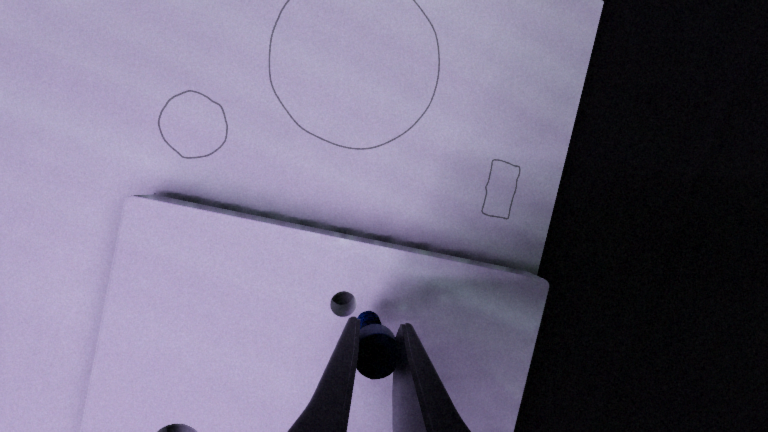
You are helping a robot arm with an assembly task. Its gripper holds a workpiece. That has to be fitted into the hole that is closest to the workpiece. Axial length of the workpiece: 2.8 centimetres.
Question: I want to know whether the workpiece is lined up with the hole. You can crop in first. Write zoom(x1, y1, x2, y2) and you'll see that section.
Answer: zoom(320, 260, 440, 380)
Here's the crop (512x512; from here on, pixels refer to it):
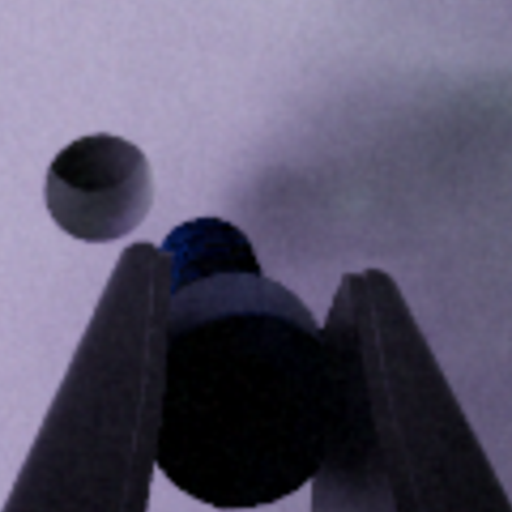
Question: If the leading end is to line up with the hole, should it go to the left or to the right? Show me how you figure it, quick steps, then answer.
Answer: Leading end at (203, 265), hole at (100, 188)
Gap along the axis ≈ 9.3 mm
Pushed straight in, it lands at (192, 226)
Its miss has a component of 81.6 px to the right
Scale that way ≈ 12.25 px/mm
Offset = 81.6 / 12.25 = 6.7 mm
So: left
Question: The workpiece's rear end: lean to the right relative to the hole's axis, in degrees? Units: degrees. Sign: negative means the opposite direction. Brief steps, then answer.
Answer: Leading end at (203, 265)
20 mm back along its center line: (231, 363)
If it were straight, that would be at (234, 371)
The difference has a component of 1.9 px to the left
At about 15.37 px/mm, that's 1.9 / 15.37 = 0.1 mm
Its rear end leans asin(0.1 / 20) = 0° that way
So: 0
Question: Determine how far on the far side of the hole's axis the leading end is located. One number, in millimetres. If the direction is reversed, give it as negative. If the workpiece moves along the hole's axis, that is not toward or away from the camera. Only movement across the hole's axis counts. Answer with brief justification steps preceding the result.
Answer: Leading end at (203, 265), hole at (100, 188)
Gap along the axis ≈ 9.3 mm
Pushed straight in, it lands at (192, 226)
Its miss has a component of 58.4 px further from the camera
Scale that way ≈ 11.8 px/mm
Offset = 58.4 / 11.8 = 4.9 mm
So: 4.9
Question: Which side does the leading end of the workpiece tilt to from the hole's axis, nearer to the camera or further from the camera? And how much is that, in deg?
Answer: further, 2°
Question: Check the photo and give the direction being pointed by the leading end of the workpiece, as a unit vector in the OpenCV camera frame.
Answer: [-0.13, -0.05, 0.99]
